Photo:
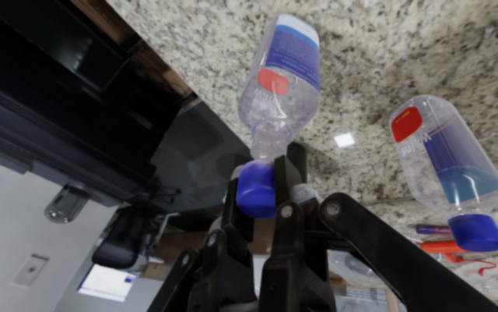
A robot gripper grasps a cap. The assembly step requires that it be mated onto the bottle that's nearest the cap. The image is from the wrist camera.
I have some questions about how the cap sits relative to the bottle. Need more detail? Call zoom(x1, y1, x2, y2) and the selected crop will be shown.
zoom(190, 100, 320, 230)
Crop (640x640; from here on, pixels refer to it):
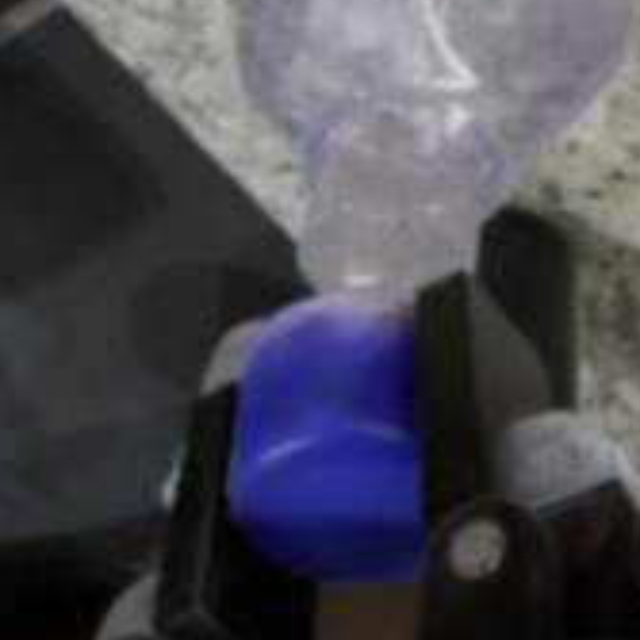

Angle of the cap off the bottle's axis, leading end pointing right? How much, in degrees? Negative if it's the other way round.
-6

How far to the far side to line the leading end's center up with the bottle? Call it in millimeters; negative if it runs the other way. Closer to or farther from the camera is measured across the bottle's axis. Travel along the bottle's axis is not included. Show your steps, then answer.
Leading end at (355, 378), bottle at (384, 266)
Gap along the axis ≈ 16.4 mm
Pushed straight on, it lands at (373, 284)
Its miss has a component of 19.6 px to the far side
Scale that way ≈ 4.37 px/mm
Offset = 19.6 / 4.37 = 4.5 mm
=> -4.5

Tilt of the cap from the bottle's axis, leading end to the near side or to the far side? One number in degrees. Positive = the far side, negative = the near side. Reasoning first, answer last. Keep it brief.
If it were straight, the cap would be seen about 58° from end-on
It's seen about 44° from end-on
Its back end leans 58 - 44 = 14° to the near side, so its leading end points to the far side
=> 14

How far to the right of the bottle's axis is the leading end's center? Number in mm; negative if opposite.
-1.1

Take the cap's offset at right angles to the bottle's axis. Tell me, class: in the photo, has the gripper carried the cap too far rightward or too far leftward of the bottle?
It has carried it too far leftward.

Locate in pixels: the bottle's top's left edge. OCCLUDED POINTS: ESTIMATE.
(295, 250)

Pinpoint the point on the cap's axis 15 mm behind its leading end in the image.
(353, 463)

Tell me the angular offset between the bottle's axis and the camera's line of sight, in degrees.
51

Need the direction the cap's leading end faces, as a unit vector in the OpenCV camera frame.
[0.07, -0.61, 0.79]

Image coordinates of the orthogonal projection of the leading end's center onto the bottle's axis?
(367, 362)

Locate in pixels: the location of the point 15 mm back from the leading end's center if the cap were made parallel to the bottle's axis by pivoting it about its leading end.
(337, 478)
